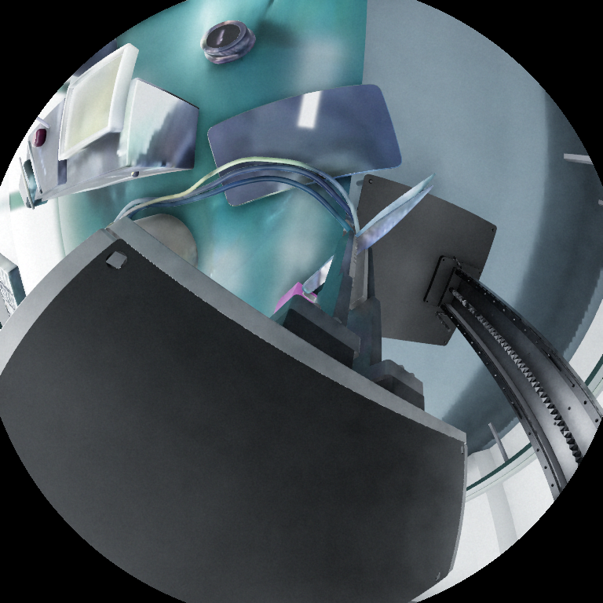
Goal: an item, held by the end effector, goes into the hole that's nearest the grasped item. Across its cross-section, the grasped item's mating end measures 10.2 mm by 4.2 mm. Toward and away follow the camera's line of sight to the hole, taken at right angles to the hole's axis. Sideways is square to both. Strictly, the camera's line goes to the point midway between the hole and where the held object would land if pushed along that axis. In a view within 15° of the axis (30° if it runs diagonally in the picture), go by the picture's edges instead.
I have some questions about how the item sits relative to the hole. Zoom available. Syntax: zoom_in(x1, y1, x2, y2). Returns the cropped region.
zoom_in(270, 220, 370, 320)
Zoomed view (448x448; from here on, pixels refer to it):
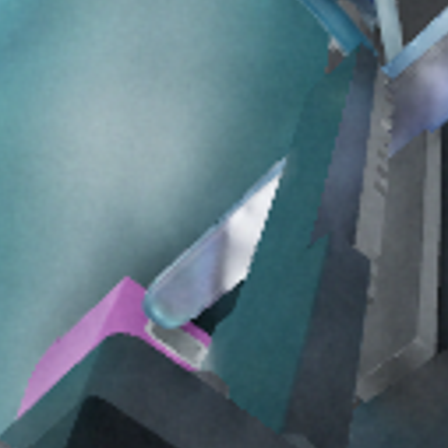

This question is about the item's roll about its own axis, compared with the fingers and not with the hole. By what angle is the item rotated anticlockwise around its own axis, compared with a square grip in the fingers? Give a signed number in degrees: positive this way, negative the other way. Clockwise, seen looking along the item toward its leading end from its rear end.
-2

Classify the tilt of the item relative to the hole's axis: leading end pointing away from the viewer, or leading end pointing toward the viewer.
Toward

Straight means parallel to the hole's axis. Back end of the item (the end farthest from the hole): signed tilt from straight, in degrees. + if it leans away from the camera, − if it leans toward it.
2°

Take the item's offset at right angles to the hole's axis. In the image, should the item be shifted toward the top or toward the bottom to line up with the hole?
Toward the bottom

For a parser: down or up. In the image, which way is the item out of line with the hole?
up

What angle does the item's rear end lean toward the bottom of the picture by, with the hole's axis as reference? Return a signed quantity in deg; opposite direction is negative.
0

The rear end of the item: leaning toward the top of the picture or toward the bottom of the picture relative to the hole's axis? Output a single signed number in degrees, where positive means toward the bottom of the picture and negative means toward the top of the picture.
0
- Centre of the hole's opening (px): (176, 340)
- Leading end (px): (154, 316)
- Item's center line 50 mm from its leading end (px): (330, 163)
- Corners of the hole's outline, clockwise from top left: (157, 313), (203, 347), (195, 366), (148, 332)
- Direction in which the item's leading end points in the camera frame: [-0.54, 0.45, 0.71]
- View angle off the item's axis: 47°
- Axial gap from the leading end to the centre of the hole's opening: 0.19 cm
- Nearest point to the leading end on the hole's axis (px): (182, 335)
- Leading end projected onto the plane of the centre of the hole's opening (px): (149, 321)
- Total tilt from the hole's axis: 2°
